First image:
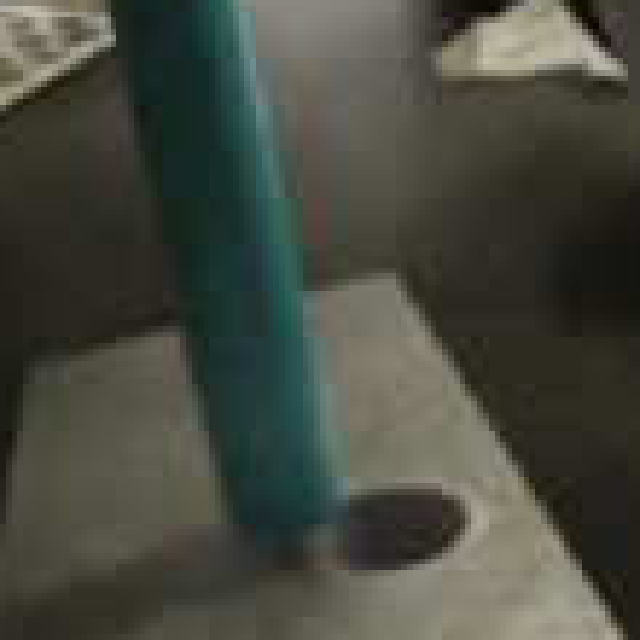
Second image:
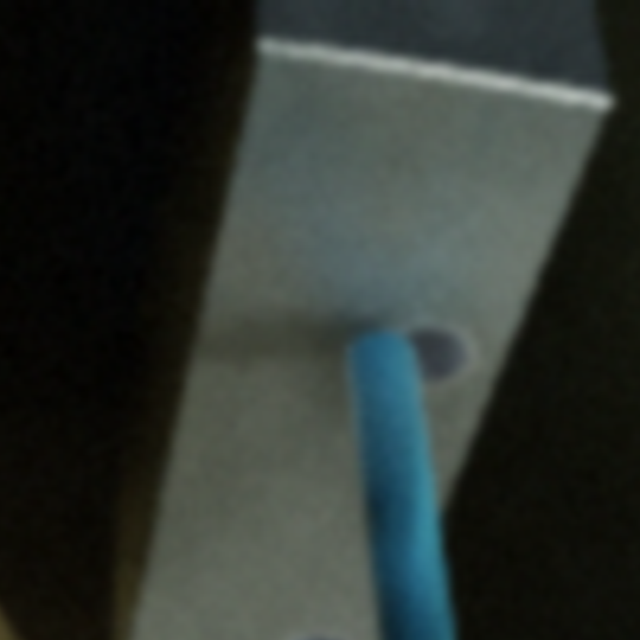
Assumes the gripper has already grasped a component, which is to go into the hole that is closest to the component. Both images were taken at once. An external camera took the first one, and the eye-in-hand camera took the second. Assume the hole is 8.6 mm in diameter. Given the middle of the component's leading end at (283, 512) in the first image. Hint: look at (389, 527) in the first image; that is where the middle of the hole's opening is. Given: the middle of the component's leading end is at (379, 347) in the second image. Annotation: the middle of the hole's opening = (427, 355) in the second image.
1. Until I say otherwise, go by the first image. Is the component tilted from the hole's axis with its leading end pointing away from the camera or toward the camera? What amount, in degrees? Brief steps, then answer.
If it were straight, the component would be seen about 62° from end-on
It's seen about 58° from end-on
Its back end leans 62 - 58 = 4° toward the camera, so its leading end points away from the camera
Final answer: 4° away

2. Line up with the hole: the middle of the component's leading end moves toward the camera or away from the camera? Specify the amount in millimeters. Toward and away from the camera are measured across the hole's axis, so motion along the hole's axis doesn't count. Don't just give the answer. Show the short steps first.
The first image: leading end at (283, 512), hole at (389, 527)
The second image: leading end at (379, 347), hole at (427, 355)
Let g be the gap along the axis, d the offset away from the first image's camera, and s the offset to the right in the first image
s ≈ -5.4 mm
In the first image it looks 1.9 mm out along the axis: 0.87 g + 0.49 d + 0.02 s = 1.9
In the second image it looks -1.1 mm out along the axis: 0.73 g - 0.66 d + 0.19 s = -1.1
Solving: g = 1.4 mm, d = 1.6 mm
Final answer: 1.6 mm toward

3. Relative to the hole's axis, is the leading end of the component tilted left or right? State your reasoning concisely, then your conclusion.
Leading end at (283, 512)
20 mm back along its center line: (211, 181)
If it were straight, that would be at (181, 180)
The difference has a component of 29.1 px right
At about 18.17 px/mm, that's 29.1 / 18.17 = 1.6 mm
Its back end leans asin(1.6 / 20) = 5° that way, so its leading end points left
Final answer: left

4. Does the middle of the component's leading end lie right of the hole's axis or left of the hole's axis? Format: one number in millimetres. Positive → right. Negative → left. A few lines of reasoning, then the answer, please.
Leading end at (283, 512), hole at (389, 527)
Gap along the axis ≈ 1.3 mm
Pushed straight in, it lands at (290, 534)
Its miss has a component of 97.1 px left
Scale that way ≈ 18.06 px/mm
Offset = 97.1 / 18.06 = 5.4 mm
Final answer: -5.4
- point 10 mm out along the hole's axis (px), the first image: (338, 357)
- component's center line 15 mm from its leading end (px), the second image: (394, 462)
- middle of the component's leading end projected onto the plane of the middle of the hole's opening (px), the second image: (379, 338)
